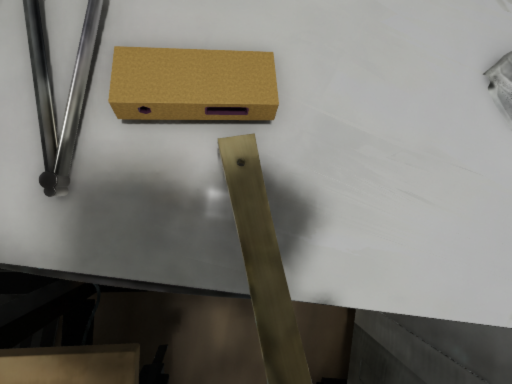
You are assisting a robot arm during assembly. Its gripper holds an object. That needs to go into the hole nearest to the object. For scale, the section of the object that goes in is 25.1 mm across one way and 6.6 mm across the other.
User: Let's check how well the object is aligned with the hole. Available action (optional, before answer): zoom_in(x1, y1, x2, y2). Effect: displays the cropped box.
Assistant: zoom_in(110, 70, 330, 290)
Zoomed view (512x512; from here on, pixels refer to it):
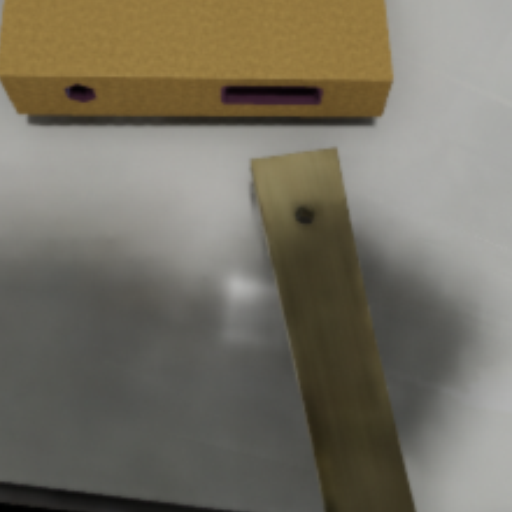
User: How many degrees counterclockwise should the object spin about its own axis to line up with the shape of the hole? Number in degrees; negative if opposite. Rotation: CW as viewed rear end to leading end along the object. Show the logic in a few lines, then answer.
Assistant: Across its leading end, its midline runs from (249, 161) to (336, 152)
Matched to the hole, that would run from (249, 162) to (336, 151)
So it's rolled about 1° clockwise
Answer: +1
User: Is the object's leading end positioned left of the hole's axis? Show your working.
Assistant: Leading end at (293, 156), hole at (272, 95)
Gap along the axis ≈ 18.7 mm
Pushed straight in, it lands at (290, 100)
Its miss has a component of 18.1 px right
Scale that way ≈ 3.46 px/mm
Offset = 18.1 / 3.46 = 5.2 mm
Answer: no
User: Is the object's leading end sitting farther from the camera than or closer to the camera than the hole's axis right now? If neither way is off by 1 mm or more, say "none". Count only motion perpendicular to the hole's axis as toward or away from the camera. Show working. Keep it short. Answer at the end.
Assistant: Leading end at (293, 156), hole at (272, 95)
Gap along the axis ≈ 18.7 mm
Pushed straight in, it lands at (290, 100)
Its miss has a component of 5.3 px farther from the camera
Scale that way ≈ 2.01 px/mm
Offset = 5.3 / 2.01 = 2.6 mm
Answer: farther
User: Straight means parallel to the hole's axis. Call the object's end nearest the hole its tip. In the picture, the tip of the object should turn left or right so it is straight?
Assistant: right
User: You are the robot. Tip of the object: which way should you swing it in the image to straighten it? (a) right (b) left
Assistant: a
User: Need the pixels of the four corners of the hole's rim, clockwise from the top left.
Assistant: (224, 86), (319, 87), (316, 104), (225, 103)
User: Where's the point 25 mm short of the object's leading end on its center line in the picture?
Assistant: (310, 233)
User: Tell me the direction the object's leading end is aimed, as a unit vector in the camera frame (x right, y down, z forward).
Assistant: [-0.21, -0.90, 0.39]
